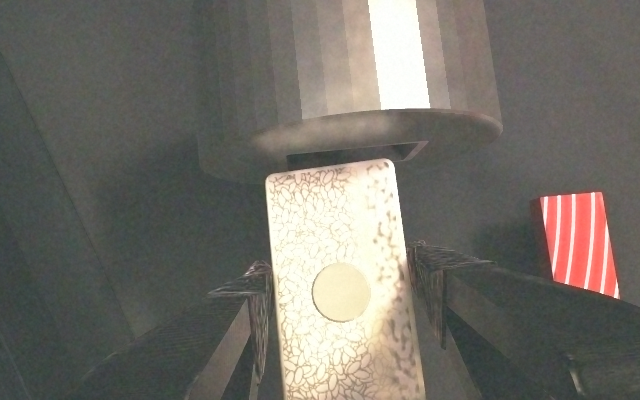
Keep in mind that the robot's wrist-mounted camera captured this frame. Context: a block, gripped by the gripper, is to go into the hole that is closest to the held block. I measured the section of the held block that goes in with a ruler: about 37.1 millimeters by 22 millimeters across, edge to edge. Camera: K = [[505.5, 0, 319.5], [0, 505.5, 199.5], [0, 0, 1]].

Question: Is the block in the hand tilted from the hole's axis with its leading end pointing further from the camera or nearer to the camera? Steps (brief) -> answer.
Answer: Leading end at (331, 174)
50 mm back along its center line: (350, 345)
If it were straight, that would be at (349, 343)
The difference has a component of 2.4 px nearer to the camera
At about 0.55 px/mm, that's 2.4 / 0.55 = 4.4 mm
Its rear end leans asin(4.4 / 50) = 5° that way, so its leading end points further from the camera
Answer: Further
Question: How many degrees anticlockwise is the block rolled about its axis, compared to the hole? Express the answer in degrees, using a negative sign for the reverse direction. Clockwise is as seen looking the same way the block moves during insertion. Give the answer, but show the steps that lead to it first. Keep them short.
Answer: Across its leading end, its midline runs from (272, 182) to (391, 166)
Matched to the hole, that would run from (271, 180) to (390, 168)
So it's rolled about 9° anticlockwise
Answer: 9
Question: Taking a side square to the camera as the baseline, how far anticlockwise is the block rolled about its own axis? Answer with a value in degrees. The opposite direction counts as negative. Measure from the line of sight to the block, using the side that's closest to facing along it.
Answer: 5
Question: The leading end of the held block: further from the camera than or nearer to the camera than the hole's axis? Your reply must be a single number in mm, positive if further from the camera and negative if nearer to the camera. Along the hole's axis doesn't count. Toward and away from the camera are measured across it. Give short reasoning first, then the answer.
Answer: Leading end at (331, 174), hole at (349, 157)
Gap along the axis ≈ 5.7 mm
Pushed straight in, it lands at (329, 156)
Its miss has a component of 3.8 px nearer to the camera
Scale that way ≈ 0.68 px/mm
Offset = 3.8 / 0.68 = 5.6 mm
Answer: -5.6
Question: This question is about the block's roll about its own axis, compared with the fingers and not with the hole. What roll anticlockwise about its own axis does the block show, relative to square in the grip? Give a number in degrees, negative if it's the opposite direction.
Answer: 8
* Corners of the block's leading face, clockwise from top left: (264, 173), (391, 155), (391, 175), (280, 190)
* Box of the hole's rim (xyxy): [285, 142, 419, 171]
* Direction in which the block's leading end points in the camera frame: [-0.10, -0.97, 0.22]
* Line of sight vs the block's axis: 75°
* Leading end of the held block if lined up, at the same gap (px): (351, 175)
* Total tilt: 5°
